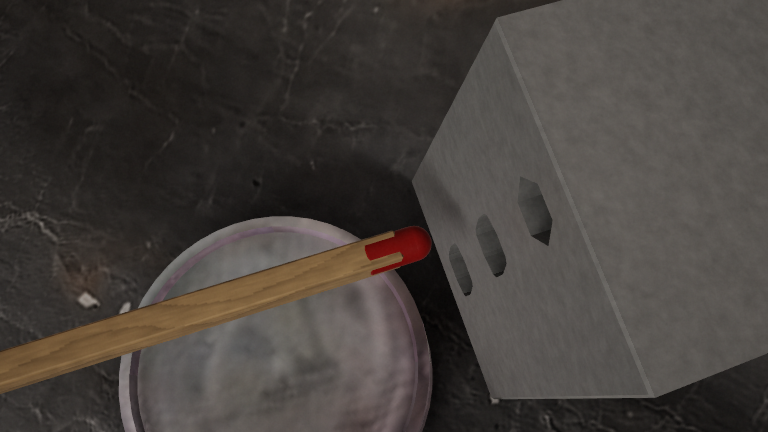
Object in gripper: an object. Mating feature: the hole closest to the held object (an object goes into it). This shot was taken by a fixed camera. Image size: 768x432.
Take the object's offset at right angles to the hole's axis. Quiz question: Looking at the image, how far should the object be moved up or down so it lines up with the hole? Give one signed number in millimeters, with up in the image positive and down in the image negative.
-5.2 mm
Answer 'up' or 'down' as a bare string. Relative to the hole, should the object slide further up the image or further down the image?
down
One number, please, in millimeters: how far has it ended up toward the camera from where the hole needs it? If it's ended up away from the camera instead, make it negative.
-2.7 mm
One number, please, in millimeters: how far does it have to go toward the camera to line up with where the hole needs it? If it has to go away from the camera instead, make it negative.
+2.7 mm
